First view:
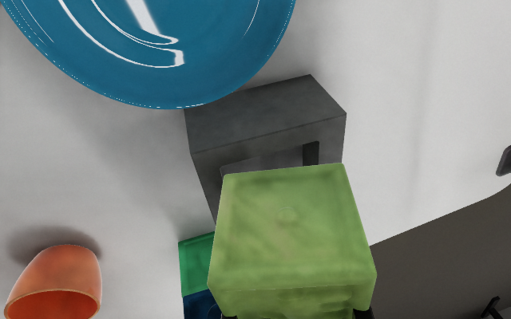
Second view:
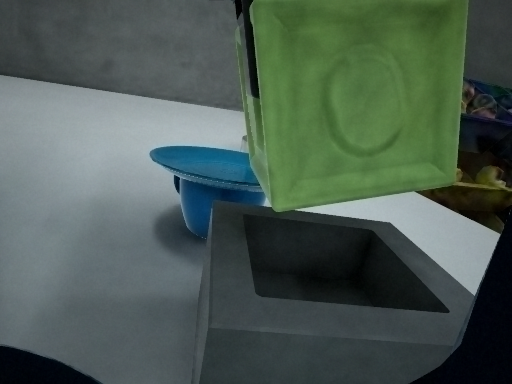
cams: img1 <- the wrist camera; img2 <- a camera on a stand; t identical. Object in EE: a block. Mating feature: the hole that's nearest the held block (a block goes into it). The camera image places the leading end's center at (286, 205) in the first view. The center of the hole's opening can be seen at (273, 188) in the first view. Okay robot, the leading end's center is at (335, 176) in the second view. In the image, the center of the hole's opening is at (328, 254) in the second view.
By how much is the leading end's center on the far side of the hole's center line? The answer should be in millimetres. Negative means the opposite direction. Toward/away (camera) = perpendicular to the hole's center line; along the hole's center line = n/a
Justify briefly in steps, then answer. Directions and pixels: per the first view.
The first view: leading end at (286, 205), hole at (273, 188)
The second view: leading end at (335, 176), hole at (328, 254)
Let g be the gap along the axis, d the offset away from the first view's camera, and s the offset to the right in the first view
s ≈ 2.7 mm
In the first view it looks 10.6 mm out along the axis: 0.75 g + 0.66 d - 0.01 s = 10.6
In the second view it looks 26.9 mm out along the axis: 0.91 g - 0.34 d + 0.24 s = 26.9
Solving: g = 24.5 mm, d = -11.7 mm
Answer: -11.7

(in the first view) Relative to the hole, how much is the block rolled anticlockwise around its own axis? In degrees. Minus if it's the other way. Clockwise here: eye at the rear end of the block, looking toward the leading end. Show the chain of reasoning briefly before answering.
Across its leading end, its midline runs from (234, 209) to (341, 200)
Matched to the hole, that would run from (234, 208) to (341, 202)
So it's rolled about 2° anticlockwise
Answer: +2
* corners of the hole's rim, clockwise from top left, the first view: (218, 166), (319, 140), (317, 204), (235, 228)
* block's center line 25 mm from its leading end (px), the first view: (289, 248)
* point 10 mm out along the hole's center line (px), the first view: (279, 200)
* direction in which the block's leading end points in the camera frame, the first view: [0.03, -0.66, 0.75]
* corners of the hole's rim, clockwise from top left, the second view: (241, 213), (371, 229), (454, 314), (255, 296)
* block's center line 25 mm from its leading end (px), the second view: (332, 103)
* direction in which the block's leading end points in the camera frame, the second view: [0.10, 0.95, 0.31]
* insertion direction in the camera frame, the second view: [-0.17, 0.94, 0.30]
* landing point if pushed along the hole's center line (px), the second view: (319, 238)
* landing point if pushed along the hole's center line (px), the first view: (272, 173)

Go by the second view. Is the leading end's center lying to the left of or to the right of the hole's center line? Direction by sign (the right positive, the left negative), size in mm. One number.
-4.5

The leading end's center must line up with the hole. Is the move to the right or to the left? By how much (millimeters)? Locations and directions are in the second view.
right, 4.5 mm

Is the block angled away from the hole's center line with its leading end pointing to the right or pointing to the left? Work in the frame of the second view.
right
